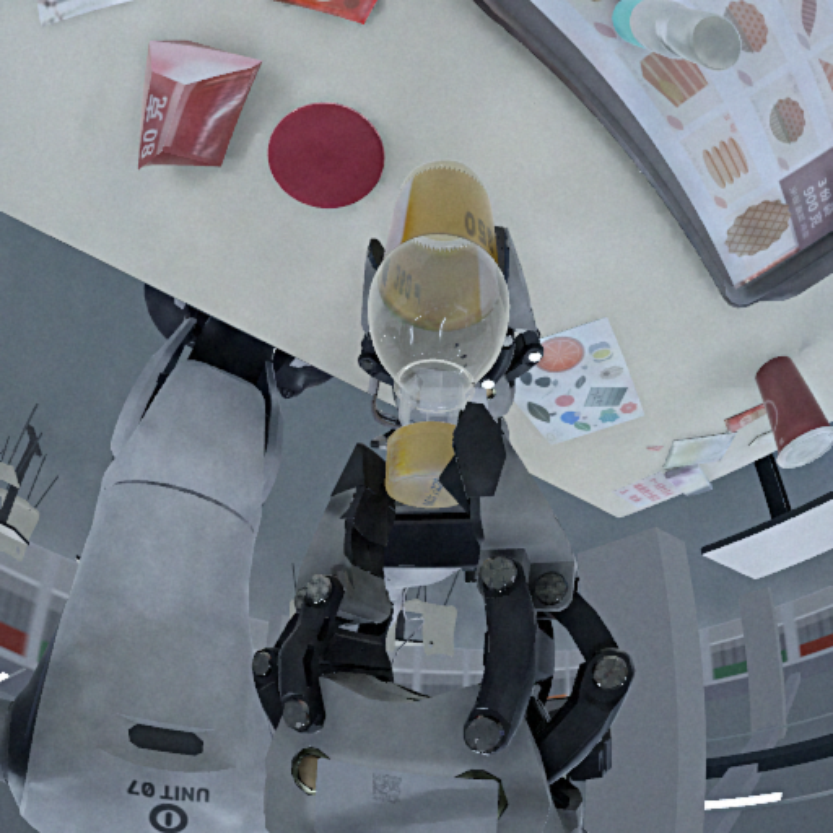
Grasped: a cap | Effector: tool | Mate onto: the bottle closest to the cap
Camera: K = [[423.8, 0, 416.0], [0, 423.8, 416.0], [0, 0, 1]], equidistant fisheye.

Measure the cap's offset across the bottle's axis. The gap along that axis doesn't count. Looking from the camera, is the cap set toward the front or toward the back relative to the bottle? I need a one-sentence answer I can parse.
It is set toward the front.
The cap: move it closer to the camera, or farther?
Farther
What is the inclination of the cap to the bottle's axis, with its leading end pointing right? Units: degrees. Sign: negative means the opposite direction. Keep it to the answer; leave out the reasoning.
-1
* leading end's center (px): (432, 444)
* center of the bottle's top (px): (432, 423)
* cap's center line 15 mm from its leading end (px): (431, 486)
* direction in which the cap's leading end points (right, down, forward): [0.03, -0.83, 0.55]
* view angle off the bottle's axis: 56°
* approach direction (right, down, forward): [0.06, -0.82, 0.56]
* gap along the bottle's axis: 11.1 mm
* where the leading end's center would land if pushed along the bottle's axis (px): (433, 416)
